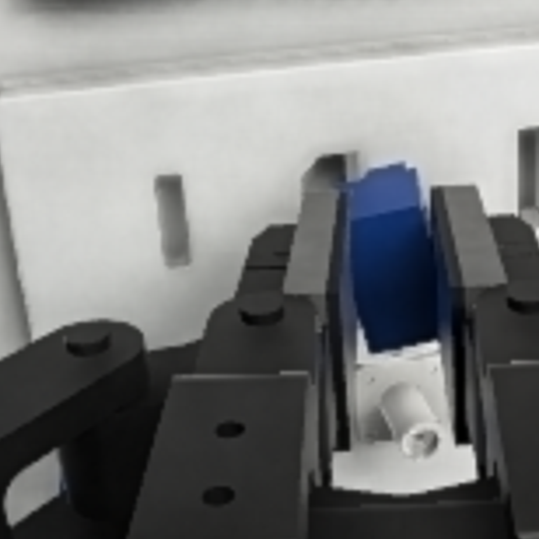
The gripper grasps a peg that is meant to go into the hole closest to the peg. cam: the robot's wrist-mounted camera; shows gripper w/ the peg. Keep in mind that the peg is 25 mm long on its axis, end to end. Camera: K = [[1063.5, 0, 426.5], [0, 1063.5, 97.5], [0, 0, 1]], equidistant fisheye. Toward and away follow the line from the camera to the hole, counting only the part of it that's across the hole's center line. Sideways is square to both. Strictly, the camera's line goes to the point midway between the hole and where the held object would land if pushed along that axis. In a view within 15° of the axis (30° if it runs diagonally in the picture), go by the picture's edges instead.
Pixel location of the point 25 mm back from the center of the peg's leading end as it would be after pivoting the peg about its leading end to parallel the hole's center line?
(435,278)
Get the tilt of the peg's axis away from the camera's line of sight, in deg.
22°
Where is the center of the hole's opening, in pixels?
(330,207)
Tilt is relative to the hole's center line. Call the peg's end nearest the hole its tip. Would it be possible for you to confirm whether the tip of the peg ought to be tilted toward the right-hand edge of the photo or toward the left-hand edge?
It ought to be tilted toward the left-hand edge.
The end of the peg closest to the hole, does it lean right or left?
It leans right.
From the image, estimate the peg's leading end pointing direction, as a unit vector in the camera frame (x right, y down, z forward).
[-0.05, -0.27, 0.96]
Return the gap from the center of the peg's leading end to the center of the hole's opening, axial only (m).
0.0108 m
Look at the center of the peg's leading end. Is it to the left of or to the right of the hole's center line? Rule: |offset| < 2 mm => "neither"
Right
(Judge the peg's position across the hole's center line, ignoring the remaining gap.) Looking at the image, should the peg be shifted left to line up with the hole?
Yes
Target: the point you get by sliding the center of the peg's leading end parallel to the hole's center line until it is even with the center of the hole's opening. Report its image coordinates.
(375,191)
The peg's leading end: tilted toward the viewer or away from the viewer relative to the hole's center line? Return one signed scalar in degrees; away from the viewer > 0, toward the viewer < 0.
7
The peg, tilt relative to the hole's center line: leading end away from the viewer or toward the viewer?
Away
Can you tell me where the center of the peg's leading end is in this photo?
(391,214)
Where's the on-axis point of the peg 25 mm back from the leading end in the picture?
(394,281)
